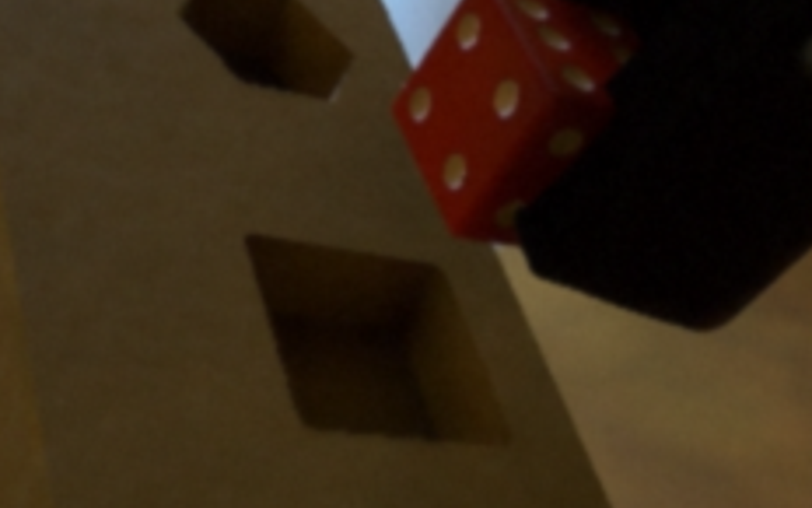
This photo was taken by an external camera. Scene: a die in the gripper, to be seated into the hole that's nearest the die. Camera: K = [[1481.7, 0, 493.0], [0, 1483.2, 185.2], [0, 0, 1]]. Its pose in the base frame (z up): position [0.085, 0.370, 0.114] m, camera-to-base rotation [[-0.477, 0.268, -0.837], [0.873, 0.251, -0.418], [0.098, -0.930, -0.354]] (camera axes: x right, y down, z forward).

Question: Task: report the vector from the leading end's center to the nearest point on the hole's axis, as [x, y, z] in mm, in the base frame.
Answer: [3.1, 0.3, -0.2]

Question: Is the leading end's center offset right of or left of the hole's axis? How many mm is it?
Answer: 0.4 mm right

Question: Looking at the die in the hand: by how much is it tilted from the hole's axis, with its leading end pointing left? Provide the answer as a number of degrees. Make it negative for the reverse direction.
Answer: -1

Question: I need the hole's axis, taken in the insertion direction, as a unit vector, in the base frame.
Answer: [0.00, -0.47, -0.88]

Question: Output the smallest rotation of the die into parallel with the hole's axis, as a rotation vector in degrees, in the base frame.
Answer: [-1, 0, 0]

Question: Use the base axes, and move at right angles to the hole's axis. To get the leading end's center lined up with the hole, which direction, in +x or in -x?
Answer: +x

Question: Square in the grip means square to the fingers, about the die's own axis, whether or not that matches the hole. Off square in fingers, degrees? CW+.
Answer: -5°

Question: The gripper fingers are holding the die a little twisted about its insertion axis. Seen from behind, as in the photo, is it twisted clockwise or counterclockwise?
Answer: Counterclockwise

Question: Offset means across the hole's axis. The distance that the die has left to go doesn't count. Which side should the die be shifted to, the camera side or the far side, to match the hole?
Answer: The camera side, 3.1 mm.

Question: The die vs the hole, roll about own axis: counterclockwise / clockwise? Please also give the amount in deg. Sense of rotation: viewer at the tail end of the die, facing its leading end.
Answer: 3 degrees counterclockwise

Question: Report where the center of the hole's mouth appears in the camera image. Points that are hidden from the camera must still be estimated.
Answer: (378, 338)

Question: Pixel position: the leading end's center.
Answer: (491, 185)

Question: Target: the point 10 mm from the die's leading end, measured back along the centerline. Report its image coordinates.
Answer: (556, 90)

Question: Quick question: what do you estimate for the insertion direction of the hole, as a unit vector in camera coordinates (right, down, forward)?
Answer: [-0.49, 0.71, 0.51]

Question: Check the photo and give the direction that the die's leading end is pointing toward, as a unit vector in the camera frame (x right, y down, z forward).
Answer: [-0.48, 0.71, 0.51]

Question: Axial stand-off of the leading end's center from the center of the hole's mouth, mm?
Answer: 16.2 mm

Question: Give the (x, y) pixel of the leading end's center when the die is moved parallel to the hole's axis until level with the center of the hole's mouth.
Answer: (395, 323)

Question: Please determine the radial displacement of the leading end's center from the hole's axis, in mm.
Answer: 3.1
